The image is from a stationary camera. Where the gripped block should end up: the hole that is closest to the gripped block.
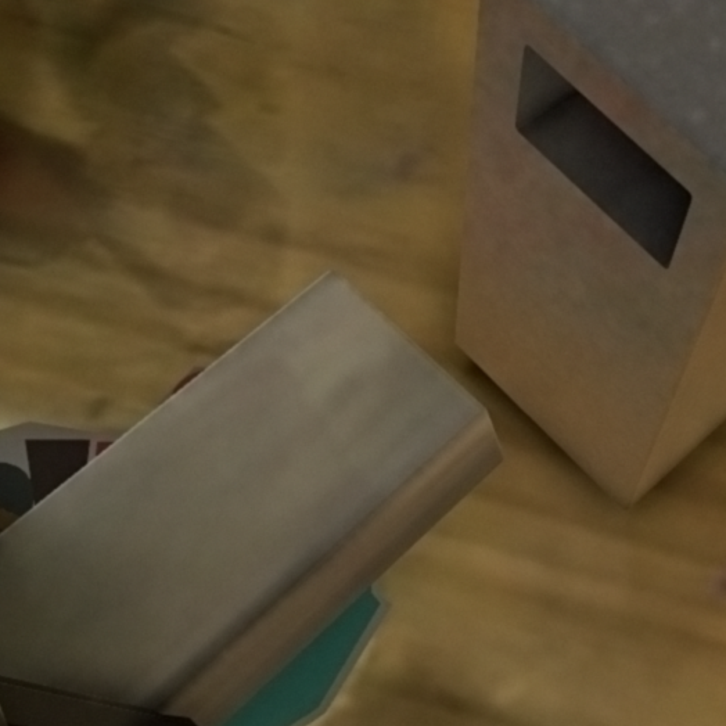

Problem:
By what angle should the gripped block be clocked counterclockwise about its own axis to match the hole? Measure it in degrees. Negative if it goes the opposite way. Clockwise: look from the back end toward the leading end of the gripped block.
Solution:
-6
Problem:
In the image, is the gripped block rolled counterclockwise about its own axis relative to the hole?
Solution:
Yes
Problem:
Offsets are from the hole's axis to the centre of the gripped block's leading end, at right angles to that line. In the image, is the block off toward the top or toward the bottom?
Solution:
Bottom
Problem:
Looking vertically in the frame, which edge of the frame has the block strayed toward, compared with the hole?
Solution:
The bottom edge
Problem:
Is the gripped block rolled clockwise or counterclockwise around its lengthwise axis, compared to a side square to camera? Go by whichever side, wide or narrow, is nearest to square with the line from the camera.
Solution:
Counterclockwise
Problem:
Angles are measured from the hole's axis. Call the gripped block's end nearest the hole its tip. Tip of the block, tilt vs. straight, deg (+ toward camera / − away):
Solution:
8°
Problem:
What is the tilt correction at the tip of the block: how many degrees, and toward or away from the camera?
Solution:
8° away from the camera
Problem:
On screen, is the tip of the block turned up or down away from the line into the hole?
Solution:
up
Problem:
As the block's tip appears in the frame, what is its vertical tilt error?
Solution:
Tip tilted up
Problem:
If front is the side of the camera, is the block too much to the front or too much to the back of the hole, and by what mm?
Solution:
Too much to the back, 13.2 mm.
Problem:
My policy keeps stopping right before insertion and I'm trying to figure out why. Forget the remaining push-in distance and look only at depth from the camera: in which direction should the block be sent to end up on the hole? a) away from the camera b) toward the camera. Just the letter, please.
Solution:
b
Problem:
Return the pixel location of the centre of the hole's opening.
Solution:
[598, 159]
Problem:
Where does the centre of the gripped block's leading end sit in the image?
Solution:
[421, 364]
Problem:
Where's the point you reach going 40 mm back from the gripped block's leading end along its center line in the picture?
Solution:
[102, 642]
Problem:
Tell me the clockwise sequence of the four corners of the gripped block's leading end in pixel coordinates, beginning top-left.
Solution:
[331, 265], [489, 410], [507, 459], [362, 324]
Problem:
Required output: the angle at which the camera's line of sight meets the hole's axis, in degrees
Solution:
62°
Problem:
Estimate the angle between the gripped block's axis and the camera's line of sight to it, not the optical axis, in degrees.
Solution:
81°
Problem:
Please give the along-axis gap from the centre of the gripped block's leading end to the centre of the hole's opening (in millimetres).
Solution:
25.7 mm
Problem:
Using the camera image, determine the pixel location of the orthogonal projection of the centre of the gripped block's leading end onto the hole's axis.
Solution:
[413, 289]
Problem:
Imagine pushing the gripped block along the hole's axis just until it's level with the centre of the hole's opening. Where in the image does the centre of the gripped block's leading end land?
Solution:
[591, 237]
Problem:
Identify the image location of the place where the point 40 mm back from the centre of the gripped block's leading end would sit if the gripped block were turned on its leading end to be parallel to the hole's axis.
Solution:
[77, 621]
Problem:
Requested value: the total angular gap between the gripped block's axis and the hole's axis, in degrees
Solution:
9°
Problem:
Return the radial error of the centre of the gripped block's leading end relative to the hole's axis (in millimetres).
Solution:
14.9 mm
